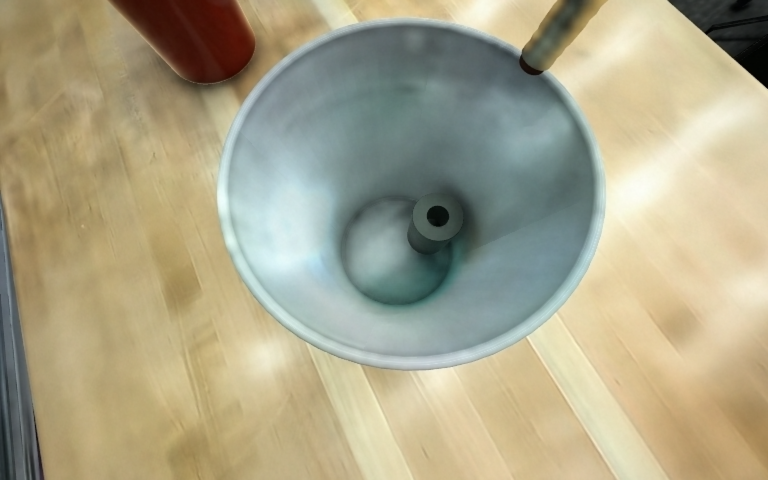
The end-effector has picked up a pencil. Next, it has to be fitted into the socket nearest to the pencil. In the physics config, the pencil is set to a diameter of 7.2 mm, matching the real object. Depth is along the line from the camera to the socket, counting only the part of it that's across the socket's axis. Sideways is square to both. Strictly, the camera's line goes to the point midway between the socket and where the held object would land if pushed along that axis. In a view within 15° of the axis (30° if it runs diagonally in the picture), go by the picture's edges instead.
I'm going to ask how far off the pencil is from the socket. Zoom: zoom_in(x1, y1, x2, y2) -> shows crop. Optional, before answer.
zoom_in(330, 0, 640, 310)
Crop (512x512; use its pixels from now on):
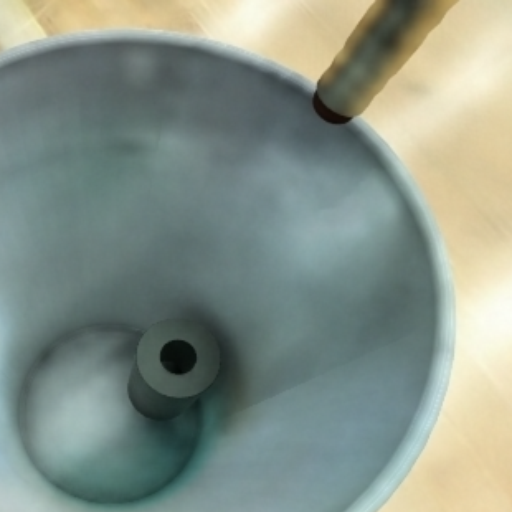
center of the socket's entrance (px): (178, 356)
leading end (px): (329, 110)
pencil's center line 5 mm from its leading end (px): (359, 71)
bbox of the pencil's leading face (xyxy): [308, 93, 349, 128]
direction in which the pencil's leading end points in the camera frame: [-0.18, 0.29, 0.94]
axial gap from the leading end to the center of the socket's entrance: 82 mm
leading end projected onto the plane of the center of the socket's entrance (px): (193, 337)
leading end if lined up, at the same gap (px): (293, 154)
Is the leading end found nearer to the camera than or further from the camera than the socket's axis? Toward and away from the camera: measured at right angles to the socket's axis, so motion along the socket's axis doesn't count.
further
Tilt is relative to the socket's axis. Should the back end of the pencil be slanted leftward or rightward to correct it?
It should be slanted leftward.
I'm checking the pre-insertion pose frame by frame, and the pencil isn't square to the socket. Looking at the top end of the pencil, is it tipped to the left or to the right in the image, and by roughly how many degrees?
To the right, about 8.5°
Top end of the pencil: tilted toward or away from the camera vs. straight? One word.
away
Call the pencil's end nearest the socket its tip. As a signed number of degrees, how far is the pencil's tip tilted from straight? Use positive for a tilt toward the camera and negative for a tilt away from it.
+9.7°
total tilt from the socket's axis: 12.9°
